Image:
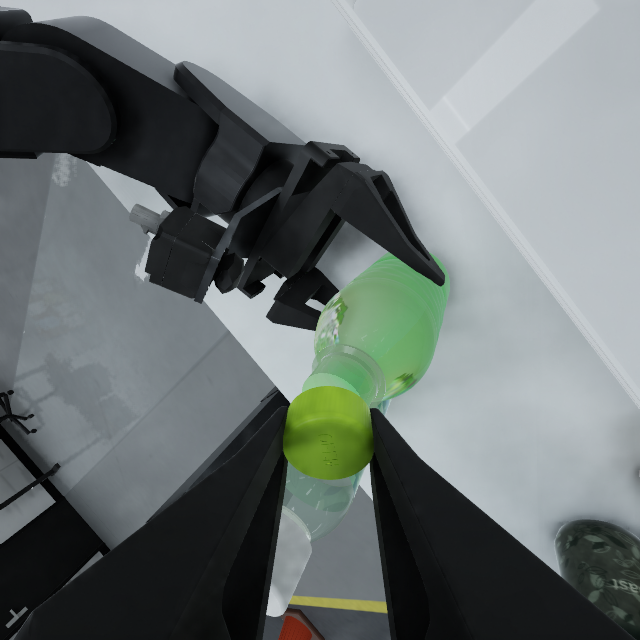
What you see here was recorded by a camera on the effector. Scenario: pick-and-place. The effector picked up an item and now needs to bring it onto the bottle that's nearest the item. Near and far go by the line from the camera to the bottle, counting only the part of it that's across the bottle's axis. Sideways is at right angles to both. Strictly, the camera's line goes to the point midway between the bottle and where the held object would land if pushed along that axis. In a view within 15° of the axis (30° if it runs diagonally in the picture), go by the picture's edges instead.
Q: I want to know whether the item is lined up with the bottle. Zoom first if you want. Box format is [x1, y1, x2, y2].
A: [270, 360, 400, 490]
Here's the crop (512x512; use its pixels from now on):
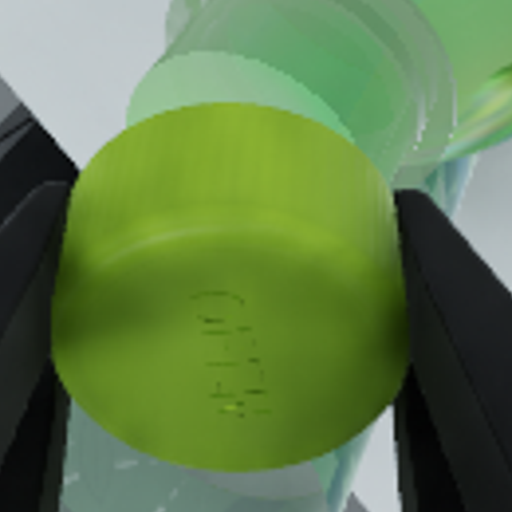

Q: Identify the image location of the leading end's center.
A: [231, 234]

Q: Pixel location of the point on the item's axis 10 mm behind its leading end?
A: [229, 323]

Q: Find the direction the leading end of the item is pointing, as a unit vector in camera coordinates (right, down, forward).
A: [0.05, -0.44, 0.89]

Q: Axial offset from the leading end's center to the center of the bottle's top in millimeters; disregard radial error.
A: 6 mm

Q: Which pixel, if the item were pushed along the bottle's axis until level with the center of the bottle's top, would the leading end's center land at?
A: [257, 192]

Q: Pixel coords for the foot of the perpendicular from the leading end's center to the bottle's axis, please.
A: [217, 208]

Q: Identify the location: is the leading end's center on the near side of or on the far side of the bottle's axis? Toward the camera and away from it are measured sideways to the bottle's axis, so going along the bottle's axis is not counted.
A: Far side

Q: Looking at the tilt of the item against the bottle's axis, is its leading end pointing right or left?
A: Left

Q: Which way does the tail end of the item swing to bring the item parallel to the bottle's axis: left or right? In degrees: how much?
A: Left, 21°
